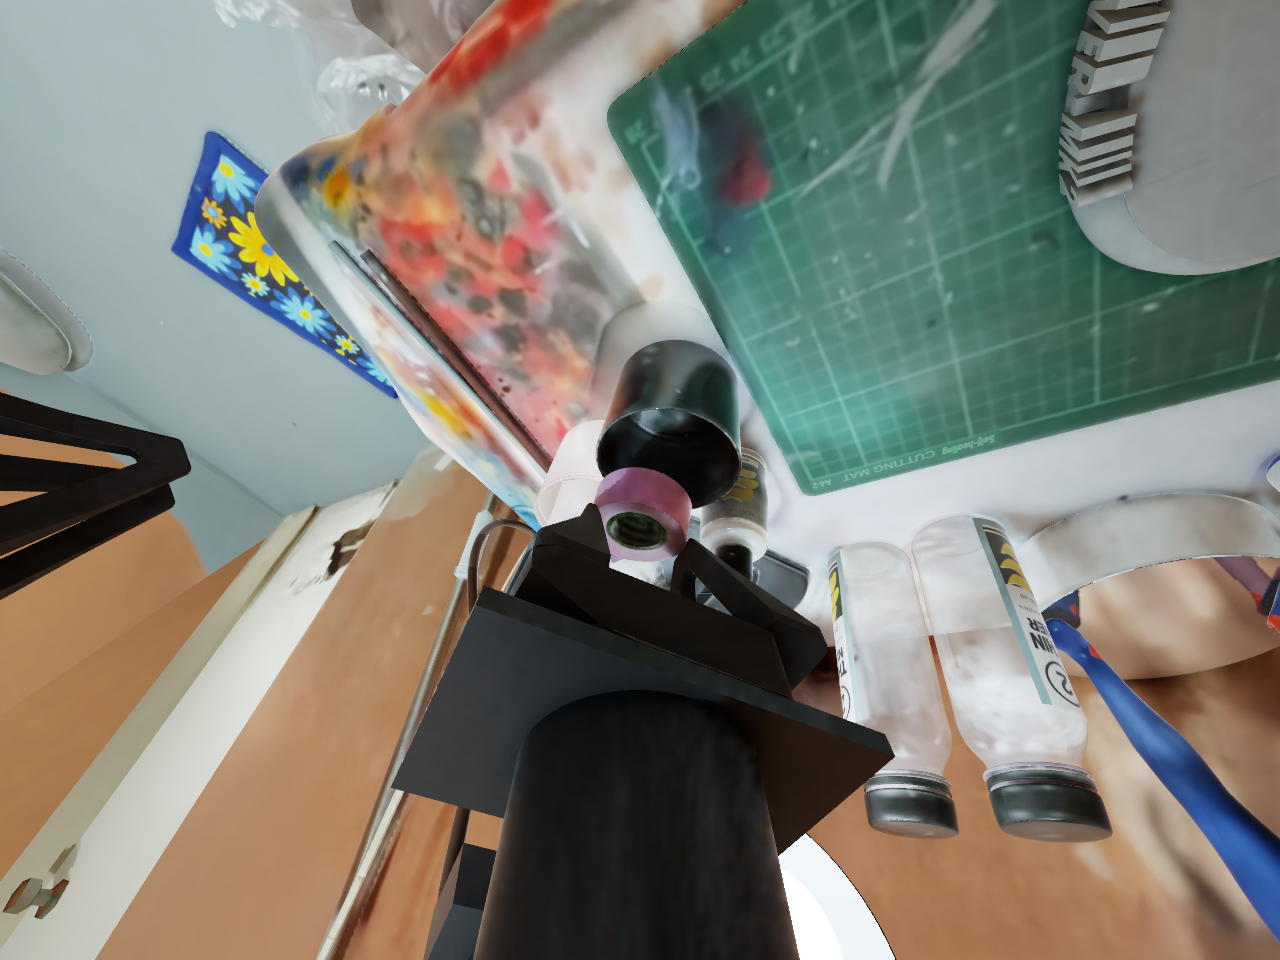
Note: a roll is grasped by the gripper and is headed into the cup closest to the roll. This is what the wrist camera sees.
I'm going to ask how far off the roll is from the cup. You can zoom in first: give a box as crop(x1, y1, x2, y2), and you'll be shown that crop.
crop(510, 300, 820, 610)
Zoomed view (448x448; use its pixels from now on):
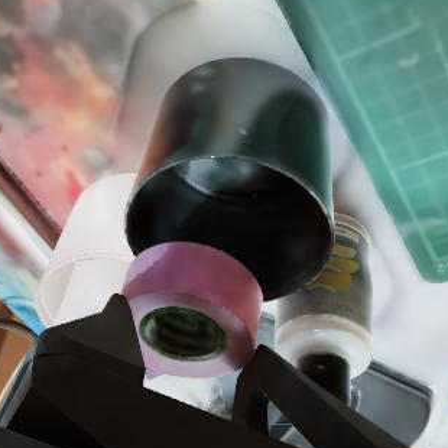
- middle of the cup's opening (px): (227, 237)
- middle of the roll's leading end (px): (193, 289)
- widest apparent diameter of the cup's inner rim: 205 px
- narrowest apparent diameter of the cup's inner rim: 142 px
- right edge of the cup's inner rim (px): (328, 254)
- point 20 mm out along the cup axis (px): (219, 287)
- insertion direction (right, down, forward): [0.14, -0.73, 0.67]
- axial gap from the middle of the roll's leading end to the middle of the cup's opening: 16.3 mm
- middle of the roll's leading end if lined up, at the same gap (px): (221, 277)
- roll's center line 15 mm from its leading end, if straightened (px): (186, 329)
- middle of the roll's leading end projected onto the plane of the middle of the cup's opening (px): (200, 250)
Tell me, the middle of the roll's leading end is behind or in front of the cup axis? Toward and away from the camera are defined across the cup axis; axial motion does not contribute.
behind
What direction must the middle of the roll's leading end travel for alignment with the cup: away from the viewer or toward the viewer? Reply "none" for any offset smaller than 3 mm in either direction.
toward
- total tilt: 2°
